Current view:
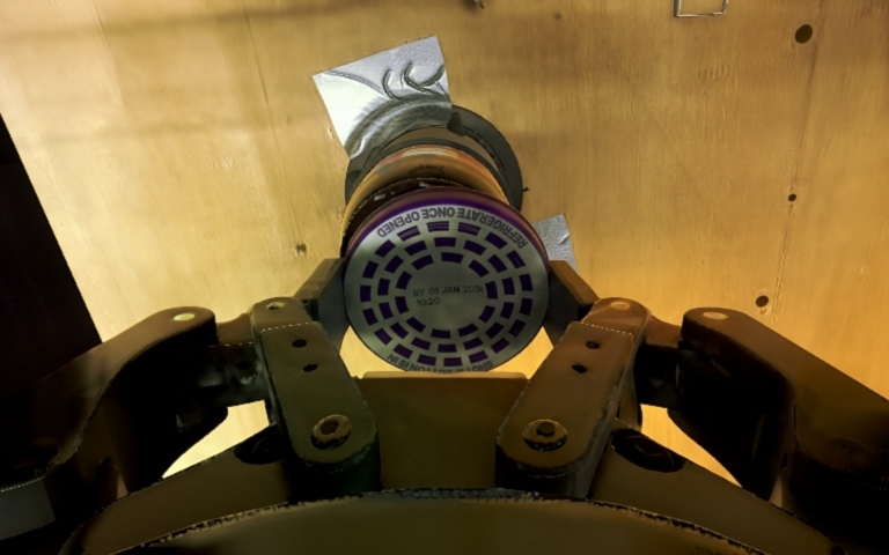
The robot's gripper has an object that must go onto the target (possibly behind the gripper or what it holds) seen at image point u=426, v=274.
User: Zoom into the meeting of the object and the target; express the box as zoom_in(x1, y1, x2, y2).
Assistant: zoom_in(270, 70, 680, 480)
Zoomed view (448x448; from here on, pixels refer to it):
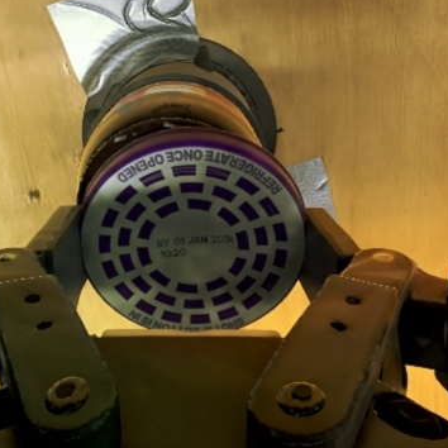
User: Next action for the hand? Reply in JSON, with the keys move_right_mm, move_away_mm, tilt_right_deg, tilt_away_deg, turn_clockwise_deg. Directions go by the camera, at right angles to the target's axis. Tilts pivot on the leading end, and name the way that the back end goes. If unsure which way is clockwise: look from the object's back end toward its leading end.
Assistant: {"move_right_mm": -6.5, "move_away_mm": -0.6, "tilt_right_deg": 1, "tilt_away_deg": -9, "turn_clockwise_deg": 0}
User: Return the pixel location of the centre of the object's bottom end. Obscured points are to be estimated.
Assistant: (193, 234)
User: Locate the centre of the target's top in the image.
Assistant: (171, 223)
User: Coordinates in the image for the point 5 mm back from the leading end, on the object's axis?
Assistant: (193, 243)
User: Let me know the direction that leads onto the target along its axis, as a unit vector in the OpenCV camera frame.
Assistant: [-0.01, -0.37, 0.93]
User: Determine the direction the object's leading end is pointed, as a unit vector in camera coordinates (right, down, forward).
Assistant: [0.01, -0.51, 0.86]
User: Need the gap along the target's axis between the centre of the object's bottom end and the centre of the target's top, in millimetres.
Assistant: 7
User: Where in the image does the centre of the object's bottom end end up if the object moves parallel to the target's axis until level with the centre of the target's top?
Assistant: (192, 225)
